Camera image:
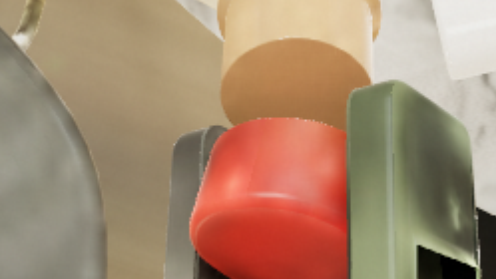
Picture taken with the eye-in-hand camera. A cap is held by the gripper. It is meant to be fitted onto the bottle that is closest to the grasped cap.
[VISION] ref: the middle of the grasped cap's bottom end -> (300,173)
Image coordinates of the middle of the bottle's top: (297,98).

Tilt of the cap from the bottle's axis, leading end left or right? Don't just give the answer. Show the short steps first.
Leading end at (300,173)
10 mm back along its center line: (289,238)
If it were straight, that would be at (299,231)
The difference has a component of 10.8 px left
At about 7.88 px/mm, that's 10.8 / 7.88 = 1.4 mm
Its rear end leans asin(1.4 / 10) = 8° that way, so its leading end points right
=> Right
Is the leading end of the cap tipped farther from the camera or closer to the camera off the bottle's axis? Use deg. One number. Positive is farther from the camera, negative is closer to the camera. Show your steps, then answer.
If it were straight, the cap would be seen about 47° from end-on
It's seen about 57° from end-on
Its rear end leans 57 - 47 = 10° farther from the camera, so its leading end points closer to the camera
=> -10
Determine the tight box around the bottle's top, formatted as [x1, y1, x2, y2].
[220, 38, 374, 152]
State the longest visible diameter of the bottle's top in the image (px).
154
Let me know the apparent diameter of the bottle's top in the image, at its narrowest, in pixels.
114
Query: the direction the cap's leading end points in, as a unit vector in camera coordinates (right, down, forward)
[0.13, -0.81, 0.57]
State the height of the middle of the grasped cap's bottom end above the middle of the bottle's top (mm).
14.9
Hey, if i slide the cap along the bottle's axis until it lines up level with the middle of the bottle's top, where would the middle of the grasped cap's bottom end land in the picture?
(300,98)
